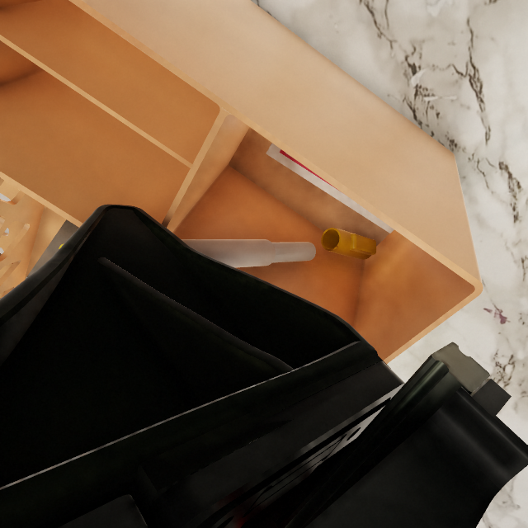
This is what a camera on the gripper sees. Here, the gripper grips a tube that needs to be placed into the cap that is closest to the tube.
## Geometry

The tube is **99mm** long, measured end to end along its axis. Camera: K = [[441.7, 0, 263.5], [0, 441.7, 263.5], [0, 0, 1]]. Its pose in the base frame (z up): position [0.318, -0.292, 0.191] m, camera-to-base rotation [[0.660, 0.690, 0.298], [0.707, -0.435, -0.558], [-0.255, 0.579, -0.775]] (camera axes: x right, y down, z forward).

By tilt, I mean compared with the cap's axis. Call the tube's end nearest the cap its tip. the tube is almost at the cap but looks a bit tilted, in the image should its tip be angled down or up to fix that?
its tip should be angled down.

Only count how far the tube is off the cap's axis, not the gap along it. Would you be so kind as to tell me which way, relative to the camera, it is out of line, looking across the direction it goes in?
Away from the camera

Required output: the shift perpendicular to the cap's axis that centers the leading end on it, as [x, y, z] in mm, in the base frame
[-2.3, 7.1, -2.4]

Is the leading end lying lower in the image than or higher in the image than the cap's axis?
lower

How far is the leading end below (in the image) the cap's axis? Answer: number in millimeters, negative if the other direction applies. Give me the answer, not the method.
7.1

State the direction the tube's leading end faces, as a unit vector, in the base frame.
[0.64, 0.08, -0.76]
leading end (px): (308, 251)
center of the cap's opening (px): (330, 239)
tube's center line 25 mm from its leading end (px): (267, 252)
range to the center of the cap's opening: 18.6 cm
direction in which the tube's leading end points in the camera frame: [0.68, -0.04, 0.74]
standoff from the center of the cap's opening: 8.4 mm
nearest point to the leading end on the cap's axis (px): (319, 236)
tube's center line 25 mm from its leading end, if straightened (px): (268, 242)
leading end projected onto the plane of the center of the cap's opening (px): (320, 254)
